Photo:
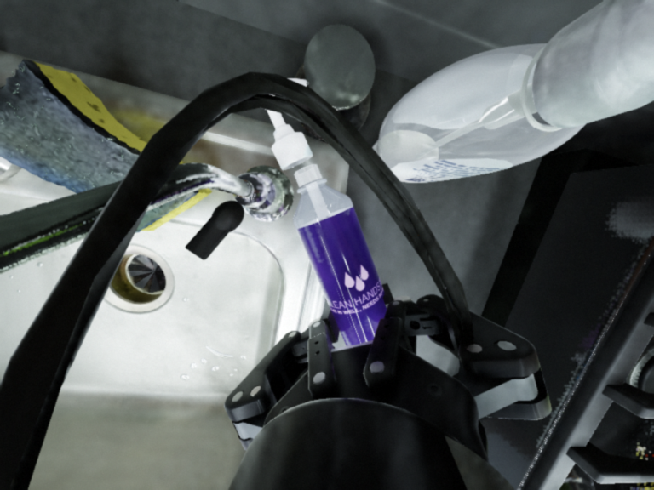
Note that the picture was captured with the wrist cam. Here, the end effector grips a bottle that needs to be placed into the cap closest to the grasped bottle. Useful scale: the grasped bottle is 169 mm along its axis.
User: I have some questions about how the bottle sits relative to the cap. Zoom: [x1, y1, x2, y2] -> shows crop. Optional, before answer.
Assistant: [260, 120, 370, 230]
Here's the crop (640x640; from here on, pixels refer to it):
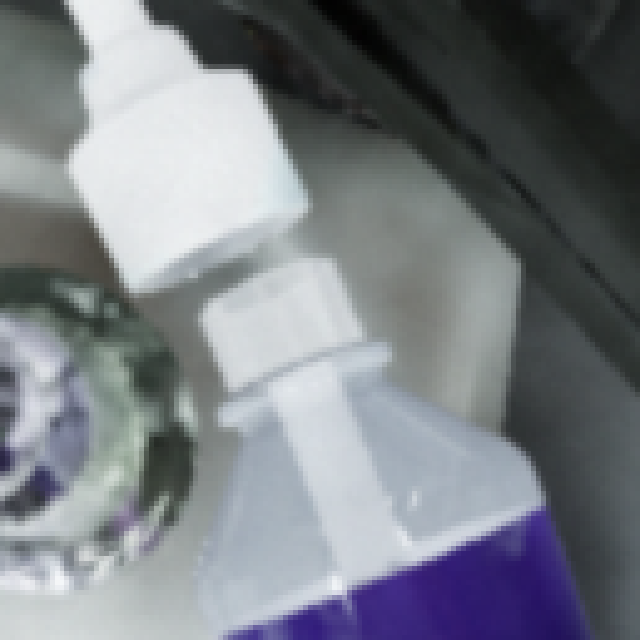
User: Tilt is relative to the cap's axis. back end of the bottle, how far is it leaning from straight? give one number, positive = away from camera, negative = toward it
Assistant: -6°
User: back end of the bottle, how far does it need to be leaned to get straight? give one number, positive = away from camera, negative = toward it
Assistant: +6°
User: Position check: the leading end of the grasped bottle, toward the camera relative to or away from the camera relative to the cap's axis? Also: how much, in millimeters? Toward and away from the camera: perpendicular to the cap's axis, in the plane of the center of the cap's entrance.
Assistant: Unclear from this view: somewhere between 3.0 mm away and 21.0 mm away. A closer look or another angle would help.
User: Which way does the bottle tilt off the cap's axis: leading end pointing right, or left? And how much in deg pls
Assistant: Right, 3 deg
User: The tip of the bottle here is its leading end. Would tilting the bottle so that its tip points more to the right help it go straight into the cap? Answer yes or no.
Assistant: no
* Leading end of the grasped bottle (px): [266, 289]
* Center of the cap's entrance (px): [219, 250]
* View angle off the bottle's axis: 79 deg
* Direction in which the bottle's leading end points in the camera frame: [-0.37, -0.91, -0.19]
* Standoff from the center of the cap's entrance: 5.8 mm
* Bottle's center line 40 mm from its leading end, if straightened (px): [395, 572]
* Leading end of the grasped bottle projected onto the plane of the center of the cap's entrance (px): [245, 244]
